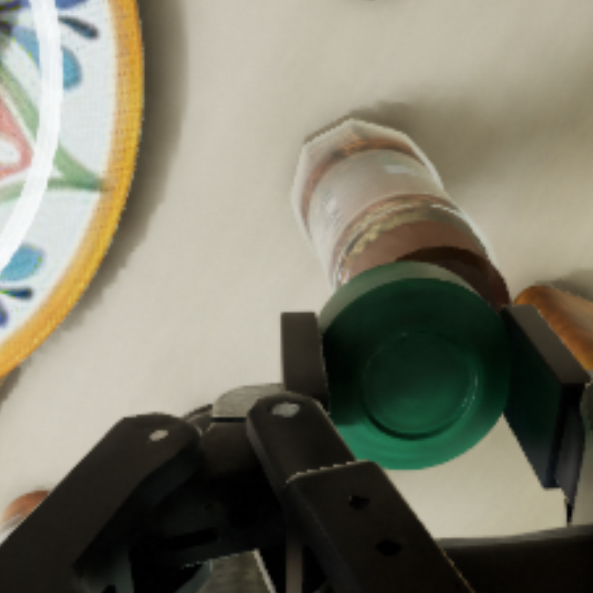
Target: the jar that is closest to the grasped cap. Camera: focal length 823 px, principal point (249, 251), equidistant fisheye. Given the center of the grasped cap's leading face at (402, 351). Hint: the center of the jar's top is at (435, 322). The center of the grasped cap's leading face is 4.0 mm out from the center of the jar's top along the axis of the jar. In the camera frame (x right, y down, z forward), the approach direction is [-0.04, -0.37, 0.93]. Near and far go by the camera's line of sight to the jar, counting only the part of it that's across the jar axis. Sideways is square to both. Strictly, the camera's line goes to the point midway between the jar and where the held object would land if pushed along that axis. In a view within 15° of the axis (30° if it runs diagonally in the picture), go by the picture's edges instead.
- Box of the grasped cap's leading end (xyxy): [308, 260, 492, 435]
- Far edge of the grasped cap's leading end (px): (439, 424)
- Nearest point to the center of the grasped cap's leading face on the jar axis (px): (440, 331)
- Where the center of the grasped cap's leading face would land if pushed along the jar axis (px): (398, 342)
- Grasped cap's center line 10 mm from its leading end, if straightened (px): (412, 374)
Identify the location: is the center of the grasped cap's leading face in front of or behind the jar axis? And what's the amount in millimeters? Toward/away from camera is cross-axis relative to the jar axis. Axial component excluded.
0 mm
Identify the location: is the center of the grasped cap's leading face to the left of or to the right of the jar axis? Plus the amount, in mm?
9 mm left
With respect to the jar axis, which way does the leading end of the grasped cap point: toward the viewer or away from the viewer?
Away
